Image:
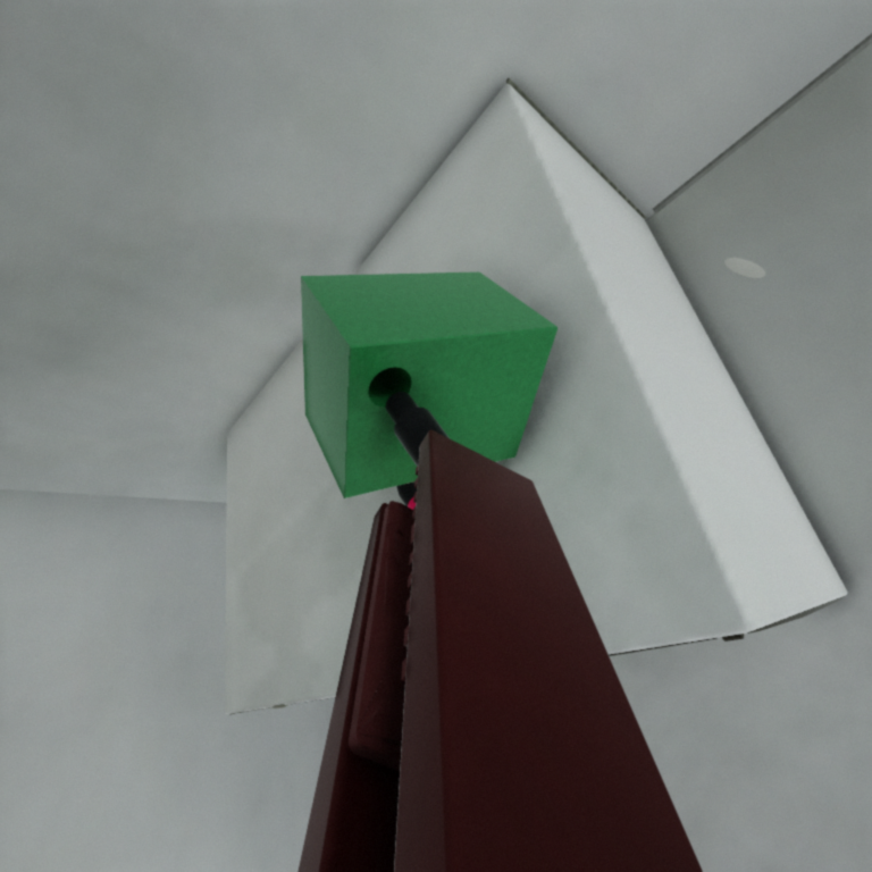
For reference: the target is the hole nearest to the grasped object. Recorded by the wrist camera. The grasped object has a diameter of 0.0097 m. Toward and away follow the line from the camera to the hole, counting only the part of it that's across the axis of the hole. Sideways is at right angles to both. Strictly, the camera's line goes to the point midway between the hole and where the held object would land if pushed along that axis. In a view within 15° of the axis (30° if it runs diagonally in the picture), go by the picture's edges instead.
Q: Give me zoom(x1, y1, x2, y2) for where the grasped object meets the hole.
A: zoom(340, 340, 460, 460)
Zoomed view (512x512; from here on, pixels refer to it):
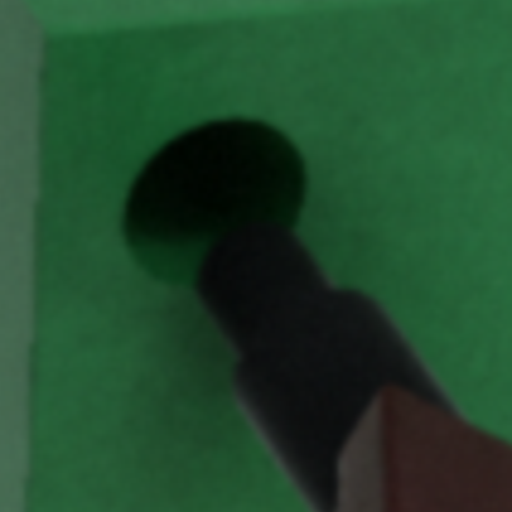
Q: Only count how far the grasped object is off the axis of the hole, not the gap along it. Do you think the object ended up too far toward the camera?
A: No
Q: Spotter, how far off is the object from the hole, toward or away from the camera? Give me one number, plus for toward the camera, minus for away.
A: -3.9 mm
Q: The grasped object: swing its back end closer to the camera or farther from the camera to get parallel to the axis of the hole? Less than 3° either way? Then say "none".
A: none
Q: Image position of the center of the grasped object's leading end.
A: [251, 272]
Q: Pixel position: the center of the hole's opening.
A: [216, 205]
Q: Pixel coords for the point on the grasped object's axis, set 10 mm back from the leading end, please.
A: [322, 372]
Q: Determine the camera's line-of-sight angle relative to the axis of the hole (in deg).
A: 40°
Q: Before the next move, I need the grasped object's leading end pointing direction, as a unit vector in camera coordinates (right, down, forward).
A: [-0.44, -0.59, 0.67]
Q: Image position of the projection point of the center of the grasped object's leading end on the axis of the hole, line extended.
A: [230, 224]
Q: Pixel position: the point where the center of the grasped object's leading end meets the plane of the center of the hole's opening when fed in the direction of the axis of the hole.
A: [237, 253]
